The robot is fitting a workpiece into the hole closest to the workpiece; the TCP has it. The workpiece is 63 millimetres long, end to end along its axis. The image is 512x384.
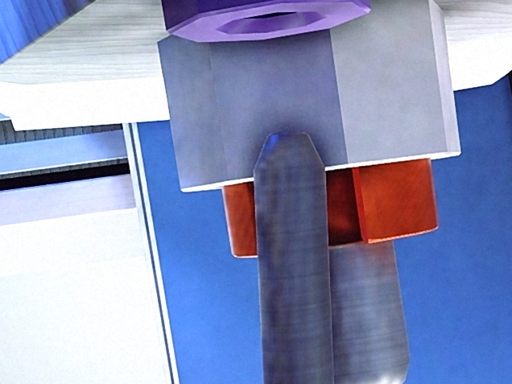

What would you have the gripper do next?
Swing the workpiece's tail end 6° right, pivoting on its leading end. Shift the workpiece 2 mm to the near side. Then slide it straight in.
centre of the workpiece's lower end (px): [287, 133]
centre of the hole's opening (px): [270, 23]
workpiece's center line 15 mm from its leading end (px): [294, 287]
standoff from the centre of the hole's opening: 10 mm
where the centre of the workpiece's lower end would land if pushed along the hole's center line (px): [272, 25]
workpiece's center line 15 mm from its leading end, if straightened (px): [310, 285]
